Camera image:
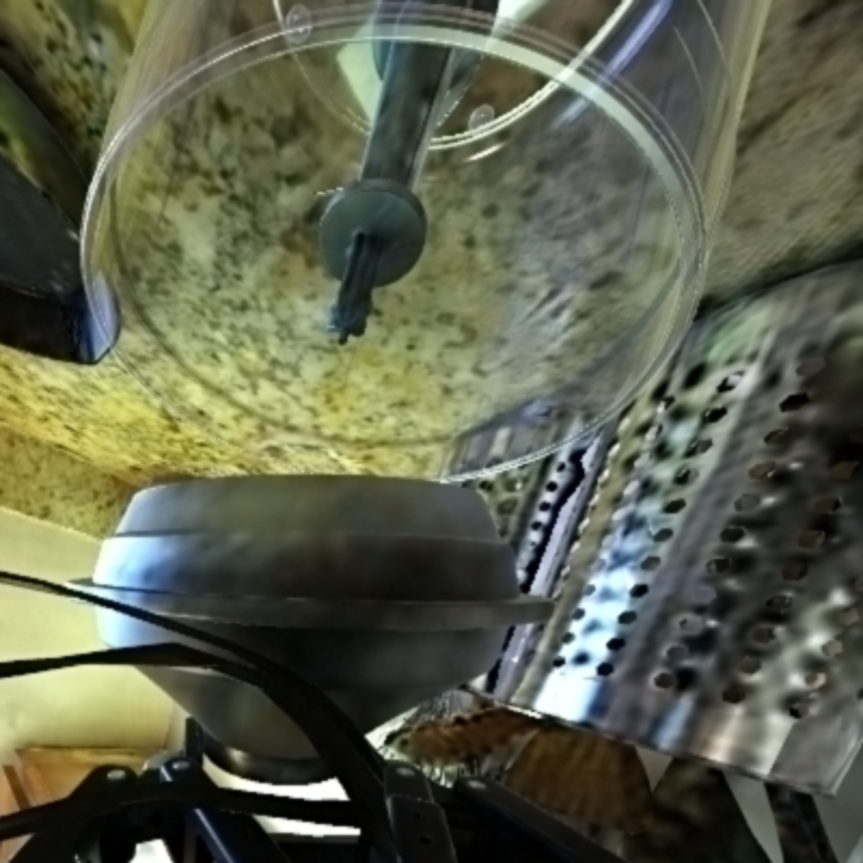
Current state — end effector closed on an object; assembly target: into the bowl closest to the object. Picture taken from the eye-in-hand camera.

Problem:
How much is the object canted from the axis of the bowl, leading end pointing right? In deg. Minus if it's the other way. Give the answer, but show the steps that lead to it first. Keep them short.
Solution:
Leading end at x=296, y=506
50 mm back along its center line: x=283, y=658
If it were straight, that would be at x=254, y=657
The difference has a component of 29.0 px right
At about 2.87 px/mm, that's 29.0 / 2.87 = 10.1 mm
Its back end leans asin(10.1 / 50) = 12° that way, so its leading end points left
Answer: -12
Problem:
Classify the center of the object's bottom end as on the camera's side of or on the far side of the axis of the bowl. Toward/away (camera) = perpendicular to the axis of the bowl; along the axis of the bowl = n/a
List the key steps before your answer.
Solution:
Leading end at x=296, y=506, bowl at x=334, y=380
Gap along the axis ≈ 30.4 mm
Pushed straight in, it lands at x=324, y=404
Its miss has a component of 25.4 px away from the camera
Scale that way ≈ 2.07 px/mm
Offset = 25.4 / 2.07 = 12.3 mm
Answer: far side
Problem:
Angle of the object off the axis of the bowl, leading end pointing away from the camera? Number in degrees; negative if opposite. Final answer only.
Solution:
-9
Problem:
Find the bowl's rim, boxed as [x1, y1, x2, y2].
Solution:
[95, 35, 683, 481]
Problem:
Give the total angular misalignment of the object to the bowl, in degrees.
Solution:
15
